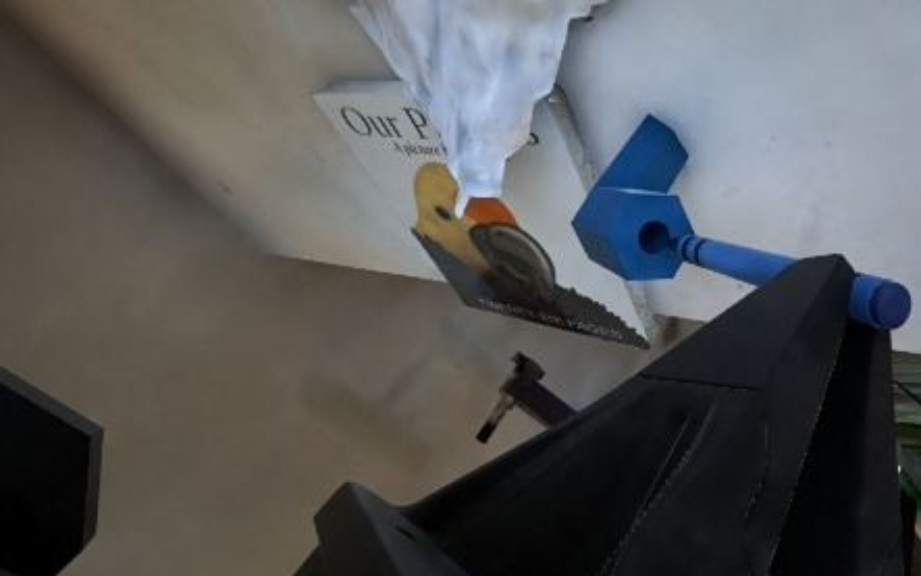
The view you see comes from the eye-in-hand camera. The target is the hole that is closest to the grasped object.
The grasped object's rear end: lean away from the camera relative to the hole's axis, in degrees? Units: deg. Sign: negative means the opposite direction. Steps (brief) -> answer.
If it were straight, the grasped object would be seen about 28° from end-on
It's seen about 25° from end-on
Its rear end leans 28 - 25 = 3° toward the camera, so its leading end points away from the camera
=> -3
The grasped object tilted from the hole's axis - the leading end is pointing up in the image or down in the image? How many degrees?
1° down
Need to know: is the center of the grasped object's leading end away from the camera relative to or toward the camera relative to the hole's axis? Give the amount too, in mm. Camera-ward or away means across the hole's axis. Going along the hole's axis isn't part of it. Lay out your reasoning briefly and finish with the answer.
Leading end at (671, 243), hole at (654, 237)
Gap along the axis ≈ 0.8 mm
Pushed straight in, it lands at (670, 243)
Its miss has a component of 17.2 px away from the camera
Scale that way ≈ 2.96 px/mm
Offset = 17.2 / 2.96 = 5.8 mm
=> 5.8 mm away
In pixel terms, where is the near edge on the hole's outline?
(639, 232)
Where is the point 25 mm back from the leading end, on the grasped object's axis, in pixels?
(710, 254)
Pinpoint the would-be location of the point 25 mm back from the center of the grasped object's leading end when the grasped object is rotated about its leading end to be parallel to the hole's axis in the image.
(715, 257)
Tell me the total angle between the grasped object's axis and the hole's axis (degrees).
4
